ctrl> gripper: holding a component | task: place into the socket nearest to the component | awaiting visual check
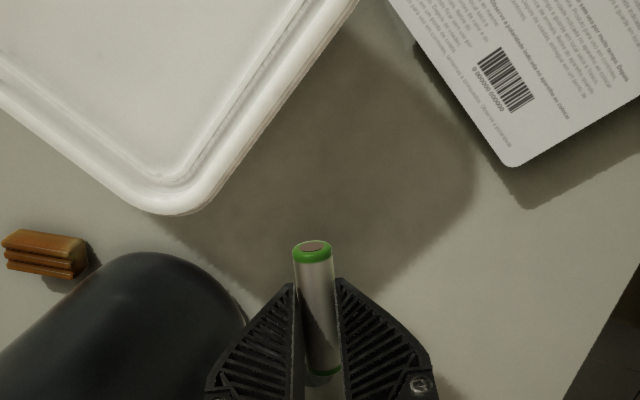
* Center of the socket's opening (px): [315, 373]
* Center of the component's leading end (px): [325, 369]
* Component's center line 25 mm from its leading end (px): [318, 310]
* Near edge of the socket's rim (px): [316, 387]
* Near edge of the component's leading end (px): [326, 379]
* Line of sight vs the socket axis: 47.7°
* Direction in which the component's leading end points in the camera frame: [0.10, 0.95, 0.28]

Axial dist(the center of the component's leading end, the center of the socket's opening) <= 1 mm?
No
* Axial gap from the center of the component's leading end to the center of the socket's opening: 7.5 mm
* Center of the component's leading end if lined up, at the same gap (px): [313, 358]
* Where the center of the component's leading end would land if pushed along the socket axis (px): [327, 384]
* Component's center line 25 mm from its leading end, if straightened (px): [320, 314]

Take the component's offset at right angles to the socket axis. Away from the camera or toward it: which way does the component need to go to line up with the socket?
away

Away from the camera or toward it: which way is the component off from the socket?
toward

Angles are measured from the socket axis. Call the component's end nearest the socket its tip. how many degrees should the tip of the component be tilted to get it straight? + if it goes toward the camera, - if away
-7.1°

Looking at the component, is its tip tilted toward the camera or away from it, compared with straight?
toward

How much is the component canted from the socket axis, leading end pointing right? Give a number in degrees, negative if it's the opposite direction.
0.9
